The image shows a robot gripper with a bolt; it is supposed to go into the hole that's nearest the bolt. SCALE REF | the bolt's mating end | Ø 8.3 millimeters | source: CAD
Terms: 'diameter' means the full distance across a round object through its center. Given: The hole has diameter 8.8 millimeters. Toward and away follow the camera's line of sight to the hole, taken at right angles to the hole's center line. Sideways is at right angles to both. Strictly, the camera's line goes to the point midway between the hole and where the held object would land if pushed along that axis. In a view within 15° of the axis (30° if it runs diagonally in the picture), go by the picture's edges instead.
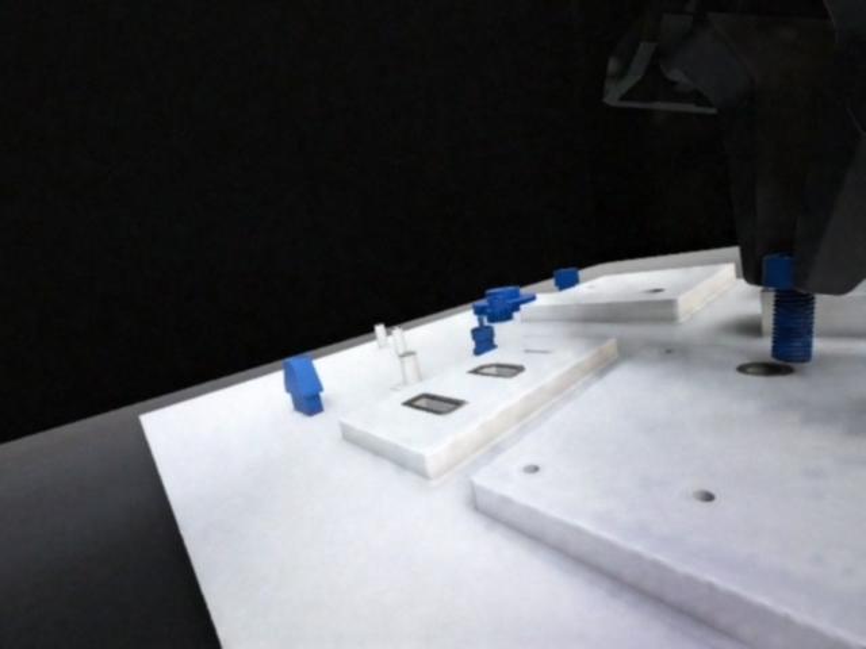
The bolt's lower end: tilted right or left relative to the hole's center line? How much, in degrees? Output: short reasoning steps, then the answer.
Lower end at [790, 358]
10 mm back along its center line: [792, 323]
If it were straight, that would be at [789, 323]
The difference has a component of 2.9 px right
At about 5.11 px/mm, that's 2.9 / 5.11 = 0.6 mm
Its rear end leans asin(0.6 / 10) = 3° that way, so its lower end points left
Answer: 3 degrees left

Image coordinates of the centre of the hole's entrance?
[764, 369]

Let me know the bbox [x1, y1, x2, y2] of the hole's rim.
[744, 364, 785, 374]

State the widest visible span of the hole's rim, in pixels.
41

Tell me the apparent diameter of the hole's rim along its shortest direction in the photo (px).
10

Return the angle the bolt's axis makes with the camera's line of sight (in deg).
72

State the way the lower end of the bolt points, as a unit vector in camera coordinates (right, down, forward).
[0.15, 0.97, 0.20]

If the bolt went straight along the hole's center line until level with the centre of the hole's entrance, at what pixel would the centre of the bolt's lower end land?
[791, 371]
